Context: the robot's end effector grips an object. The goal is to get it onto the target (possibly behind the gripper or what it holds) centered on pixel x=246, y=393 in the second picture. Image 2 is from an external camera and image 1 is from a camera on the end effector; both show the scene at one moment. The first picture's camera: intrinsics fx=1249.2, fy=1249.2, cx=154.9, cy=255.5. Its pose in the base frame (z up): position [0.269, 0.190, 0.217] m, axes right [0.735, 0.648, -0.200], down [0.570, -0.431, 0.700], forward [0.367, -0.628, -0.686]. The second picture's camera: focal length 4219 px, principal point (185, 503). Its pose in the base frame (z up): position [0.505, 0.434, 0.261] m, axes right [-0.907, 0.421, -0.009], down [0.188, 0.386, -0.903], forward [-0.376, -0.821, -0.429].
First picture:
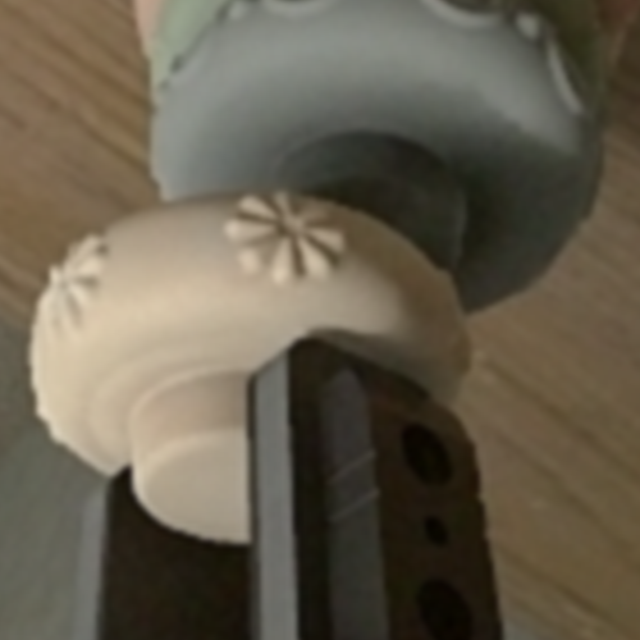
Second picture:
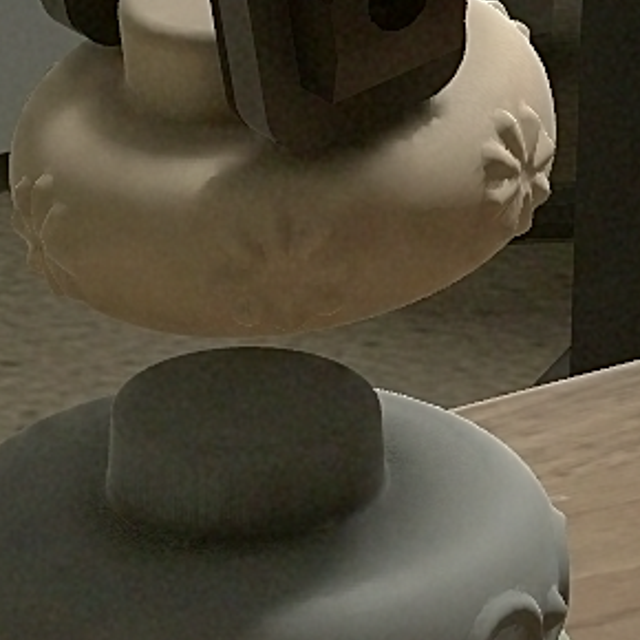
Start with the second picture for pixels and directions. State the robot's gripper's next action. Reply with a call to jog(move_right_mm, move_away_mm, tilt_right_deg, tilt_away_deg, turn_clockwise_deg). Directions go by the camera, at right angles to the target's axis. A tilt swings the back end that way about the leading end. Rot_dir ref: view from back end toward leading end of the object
jog(-4.6, -12.3, 9, 6, 0)
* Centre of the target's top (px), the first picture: (358, 251)
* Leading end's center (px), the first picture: (245, 306)
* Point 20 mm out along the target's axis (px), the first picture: (344, 367)
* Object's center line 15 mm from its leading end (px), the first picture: (245, 408)
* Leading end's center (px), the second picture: (295, 226)
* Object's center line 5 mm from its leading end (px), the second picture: (287, 180)
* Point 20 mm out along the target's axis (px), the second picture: (246, 195)
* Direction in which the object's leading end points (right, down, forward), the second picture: [0.16, 0.84, 0.52]
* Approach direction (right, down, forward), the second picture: [0.01, 0.90, 0.43]
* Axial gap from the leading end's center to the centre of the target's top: 12.1 mm
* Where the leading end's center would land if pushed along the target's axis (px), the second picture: (294, 342)
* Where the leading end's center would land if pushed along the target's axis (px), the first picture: (258, 239)
